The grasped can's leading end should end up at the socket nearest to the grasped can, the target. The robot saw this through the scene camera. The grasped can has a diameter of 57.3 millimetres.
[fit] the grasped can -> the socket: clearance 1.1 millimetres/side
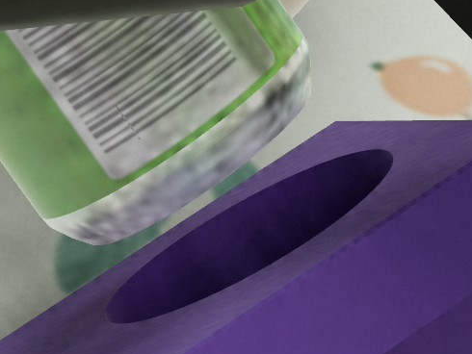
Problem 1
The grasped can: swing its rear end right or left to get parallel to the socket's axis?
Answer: Right
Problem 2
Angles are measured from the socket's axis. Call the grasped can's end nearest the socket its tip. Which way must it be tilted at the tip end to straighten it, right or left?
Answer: left
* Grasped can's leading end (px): [200, 165]
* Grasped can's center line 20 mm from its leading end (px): [136, 75]
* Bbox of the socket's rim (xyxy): [105, 149, 393, 323]
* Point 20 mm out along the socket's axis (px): [193, 140]
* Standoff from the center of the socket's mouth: 15 mm
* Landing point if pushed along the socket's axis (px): [240, 236]
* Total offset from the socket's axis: 3 mm
